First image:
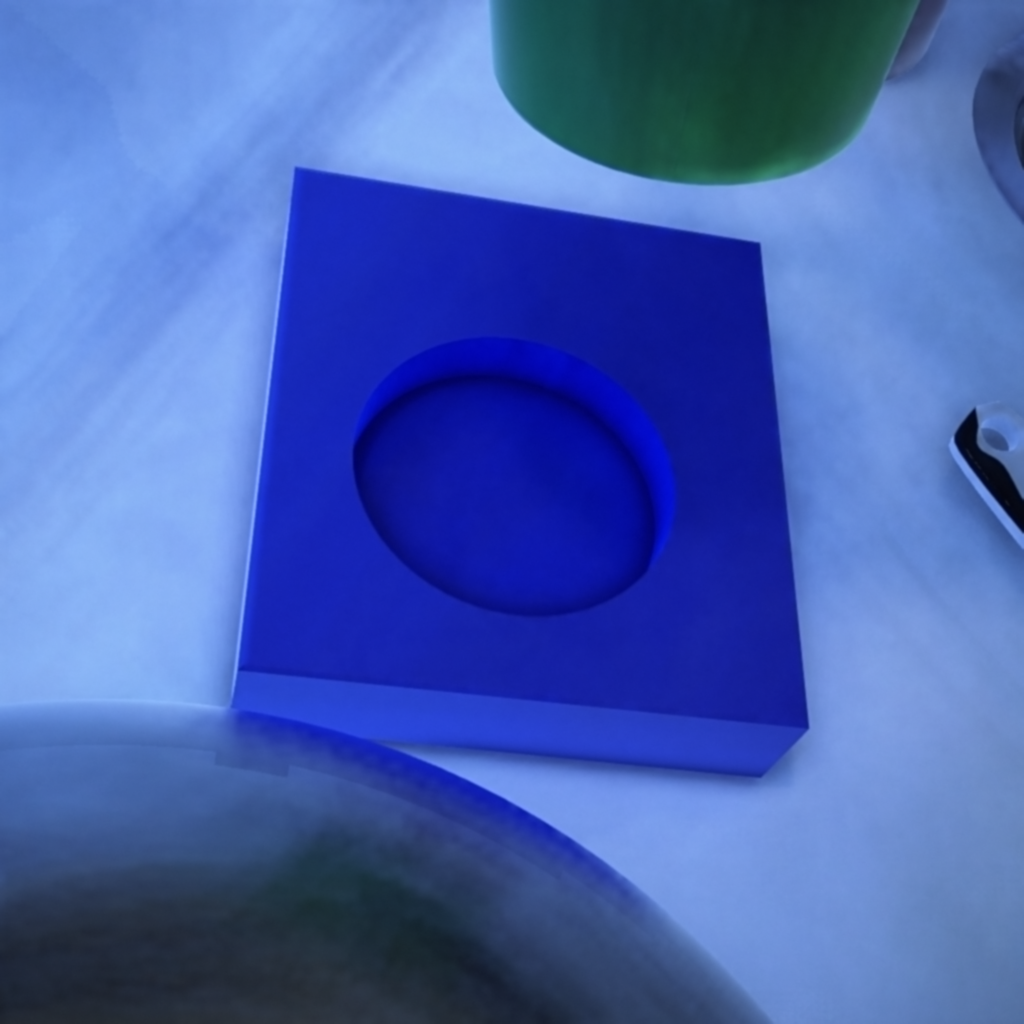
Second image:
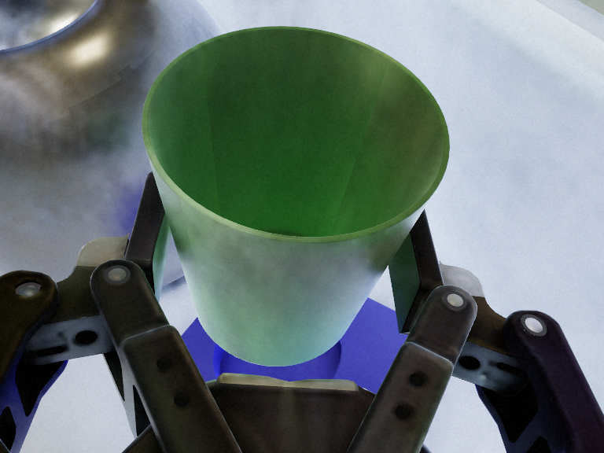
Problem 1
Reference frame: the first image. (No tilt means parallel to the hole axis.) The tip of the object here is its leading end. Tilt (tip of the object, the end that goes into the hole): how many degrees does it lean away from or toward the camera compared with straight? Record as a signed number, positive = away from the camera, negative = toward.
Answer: -9°

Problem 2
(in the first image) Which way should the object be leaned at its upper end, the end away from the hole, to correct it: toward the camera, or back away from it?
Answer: Toward the camera

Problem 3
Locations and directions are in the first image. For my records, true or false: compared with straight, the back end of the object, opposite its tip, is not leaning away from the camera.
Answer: False

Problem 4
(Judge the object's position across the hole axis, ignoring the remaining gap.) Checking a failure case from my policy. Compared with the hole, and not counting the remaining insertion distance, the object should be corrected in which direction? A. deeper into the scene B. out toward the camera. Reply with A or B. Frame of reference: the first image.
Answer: B

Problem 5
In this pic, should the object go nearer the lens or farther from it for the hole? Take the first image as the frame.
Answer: Nearer

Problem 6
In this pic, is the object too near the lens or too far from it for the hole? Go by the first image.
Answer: Too far

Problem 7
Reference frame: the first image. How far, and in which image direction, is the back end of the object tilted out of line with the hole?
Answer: 11° to the left

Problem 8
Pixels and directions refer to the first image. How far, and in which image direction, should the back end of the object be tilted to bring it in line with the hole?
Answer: 11° to the right
